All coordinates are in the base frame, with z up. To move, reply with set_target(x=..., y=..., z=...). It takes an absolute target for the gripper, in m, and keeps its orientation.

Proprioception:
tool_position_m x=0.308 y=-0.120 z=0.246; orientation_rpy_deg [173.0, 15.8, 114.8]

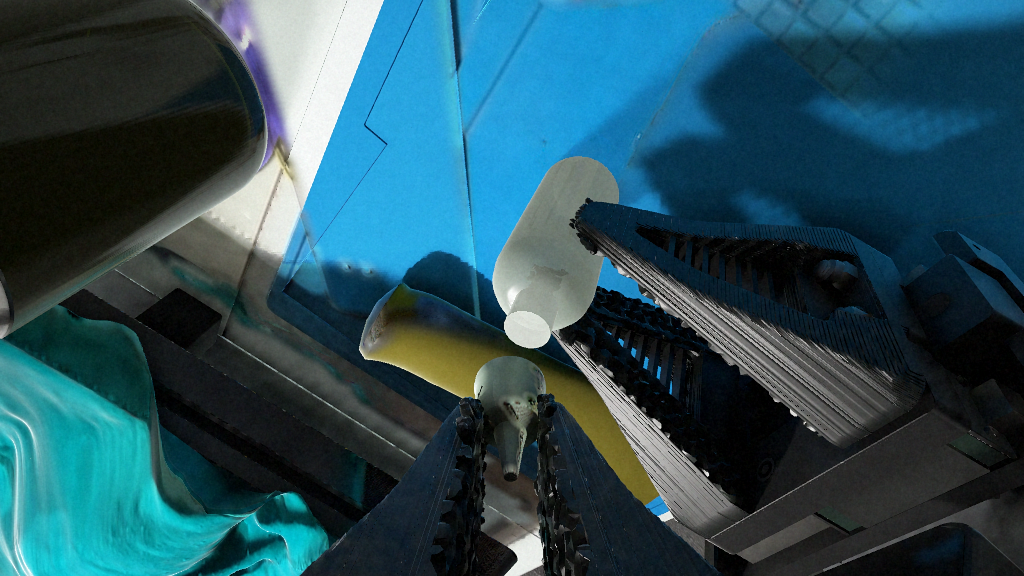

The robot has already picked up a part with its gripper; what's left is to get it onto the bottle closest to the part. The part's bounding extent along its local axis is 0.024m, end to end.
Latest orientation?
[173.0, 15.8, 114.8]
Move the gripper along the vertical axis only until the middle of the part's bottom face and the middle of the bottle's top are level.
set_target(x=0.308, y=-0.120, z=0.232)
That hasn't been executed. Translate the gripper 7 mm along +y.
set_target(x=0.308, y=-0.113, z=0.246)
